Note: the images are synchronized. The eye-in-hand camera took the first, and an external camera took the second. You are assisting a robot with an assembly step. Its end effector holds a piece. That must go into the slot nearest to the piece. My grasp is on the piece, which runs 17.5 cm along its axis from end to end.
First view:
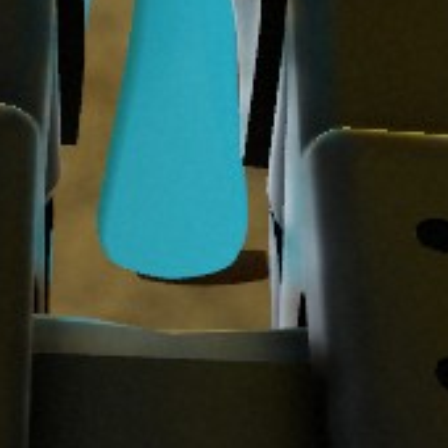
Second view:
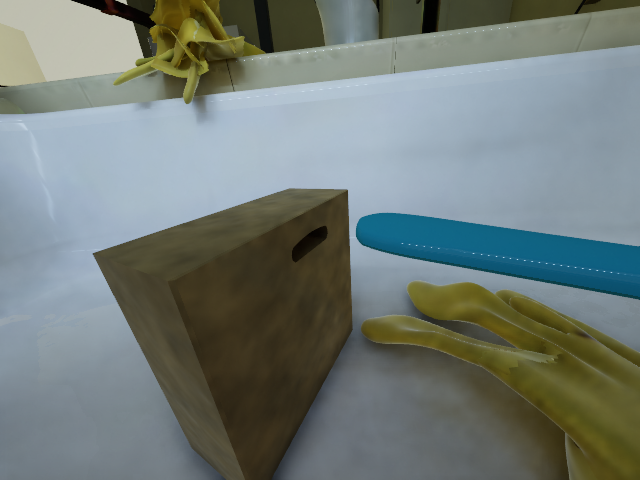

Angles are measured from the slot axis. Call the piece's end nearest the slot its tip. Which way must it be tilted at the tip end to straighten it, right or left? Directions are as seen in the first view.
right
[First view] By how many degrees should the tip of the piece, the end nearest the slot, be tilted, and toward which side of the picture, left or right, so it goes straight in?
8° to the right
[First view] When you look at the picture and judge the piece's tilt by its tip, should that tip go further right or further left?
The tip should go further right.
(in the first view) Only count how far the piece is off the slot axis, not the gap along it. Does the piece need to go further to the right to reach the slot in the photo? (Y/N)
Y
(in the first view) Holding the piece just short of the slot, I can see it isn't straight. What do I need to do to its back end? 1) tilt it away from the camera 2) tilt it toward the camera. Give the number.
1
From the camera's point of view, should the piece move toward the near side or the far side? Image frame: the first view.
Toward the far side.
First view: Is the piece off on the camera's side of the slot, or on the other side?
the camera's side
